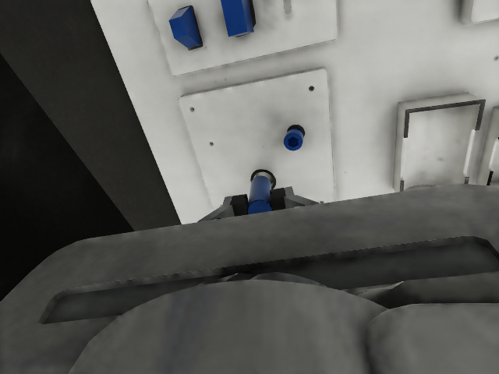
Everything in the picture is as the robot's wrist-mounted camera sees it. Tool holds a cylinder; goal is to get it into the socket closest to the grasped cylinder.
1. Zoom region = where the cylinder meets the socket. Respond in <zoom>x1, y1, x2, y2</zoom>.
<zoom>200, 150, 300, 250</zoom>
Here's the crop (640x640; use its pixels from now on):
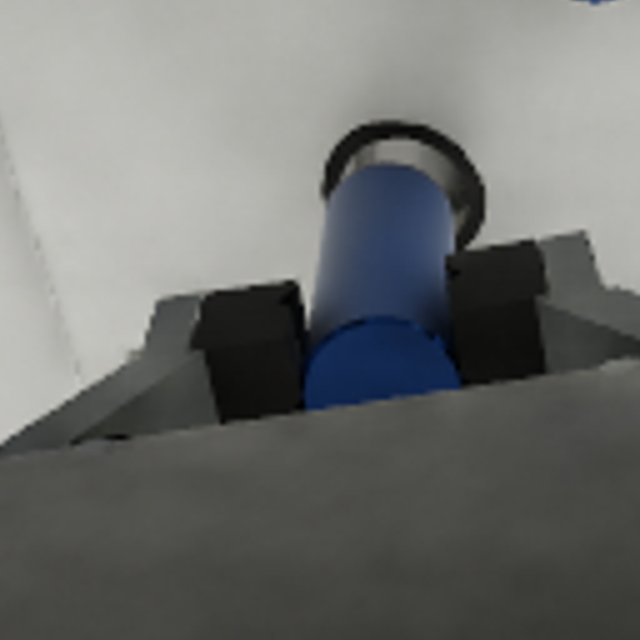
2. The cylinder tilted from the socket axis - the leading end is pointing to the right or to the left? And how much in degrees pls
Left, 6.7 deg
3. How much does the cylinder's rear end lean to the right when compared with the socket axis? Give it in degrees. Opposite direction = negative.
6.7
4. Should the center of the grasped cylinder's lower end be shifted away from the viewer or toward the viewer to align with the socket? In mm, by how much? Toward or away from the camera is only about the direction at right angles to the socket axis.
Away, 2.2 mm
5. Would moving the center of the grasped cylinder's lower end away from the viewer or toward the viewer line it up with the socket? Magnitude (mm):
Away, 2.2 mm
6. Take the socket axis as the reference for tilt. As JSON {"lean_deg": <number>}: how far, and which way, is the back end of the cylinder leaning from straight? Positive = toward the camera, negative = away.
{"lean_deg": 14.7}
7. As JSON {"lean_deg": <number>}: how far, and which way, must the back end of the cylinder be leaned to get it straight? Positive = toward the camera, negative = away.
{"lean_deg": -14.7}
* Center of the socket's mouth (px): [403, 197]
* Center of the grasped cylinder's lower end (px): [388, 222]
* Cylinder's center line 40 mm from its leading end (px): [383, 348]
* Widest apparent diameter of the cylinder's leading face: 129 px
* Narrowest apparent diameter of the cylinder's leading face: 121 px
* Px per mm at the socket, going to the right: 7.7
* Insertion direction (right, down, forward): [0.25, -0.50, 0.83]
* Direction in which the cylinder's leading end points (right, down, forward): [0.06, -0.33, 0.94]
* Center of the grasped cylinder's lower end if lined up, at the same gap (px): [386, 237]
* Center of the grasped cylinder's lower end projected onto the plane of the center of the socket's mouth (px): [405, 182]
